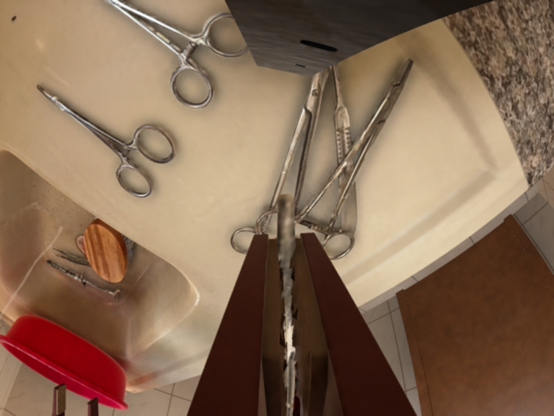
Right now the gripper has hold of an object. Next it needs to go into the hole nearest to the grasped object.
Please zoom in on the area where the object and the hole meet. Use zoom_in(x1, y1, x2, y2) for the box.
zoom_in(50, 0, 370, 320)
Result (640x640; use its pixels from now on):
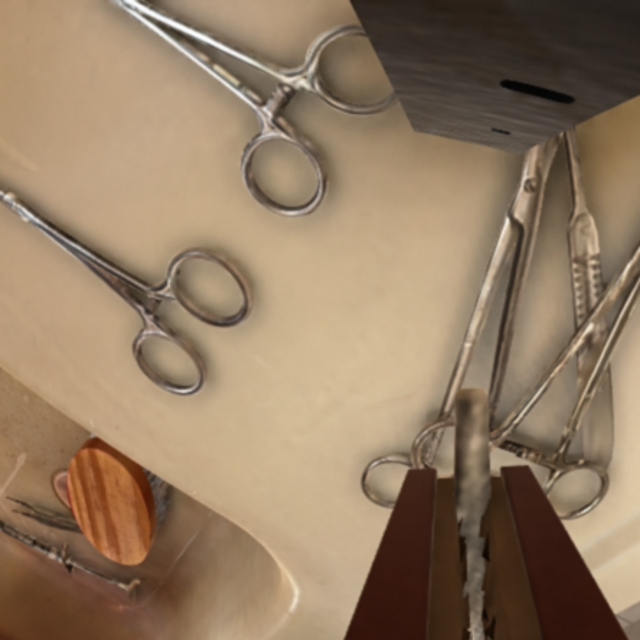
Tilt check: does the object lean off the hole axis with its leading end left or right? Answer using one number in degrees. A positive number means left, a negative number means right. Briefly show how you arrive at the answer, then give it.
Leading end at (471, 389)
30 mm back along its center line: (473, 609)
If it were straight, that would be at (414, 620)
The difference has a component of 55.1 px right
At about 8.13 px/mm, that's 55.1 / 8.13 = 6.8 mm
Its tail end leans asin(6.8 / 30) = 13° that way, so its leading end points left
Answer: 13
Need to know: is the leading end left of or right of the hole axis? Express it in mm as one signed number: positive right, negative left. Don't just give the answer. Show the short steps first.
Leading end at (471, 389), hole at (537, 91)
Gap along the axis ≈ 28.8 mm
Pushed straight in, it lands at (543, 87)
Its miss has a component of 4.5 px right
Scale that way ≈ 11.24 px/mm
Offset = 4.5 / 11.24 = 0.4 mm
Answer: 0.4
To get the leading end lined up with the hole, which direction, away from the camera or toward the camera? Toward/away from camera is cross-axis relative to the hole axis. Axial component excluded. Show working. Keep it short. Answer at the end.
Leading end at (471, 389), hole at (537, 91)
Gap along the axis ≈ 28.8 mm
Pushed straight in, it lands at (543, 87)
Its miss has a component of 5.1 px toward the camera
Scale that way ≈ 2.34 px/mm
Offset = 5.1 / 2.34 = 2.2 mm
Answer: away
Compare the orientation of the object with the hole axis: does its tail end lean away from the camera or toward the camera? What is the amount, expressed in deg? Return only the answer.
7 degrees away
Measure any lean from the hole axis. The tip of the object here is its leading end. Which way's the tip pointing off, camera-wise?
Toward the camera.
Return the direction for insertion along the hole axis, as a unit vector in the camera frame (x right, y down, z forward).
[0.21, -0.90, -0.37]
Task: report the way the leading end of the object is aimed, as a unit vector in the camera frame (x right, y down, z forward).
[-0.03, -0.89, -0.46]
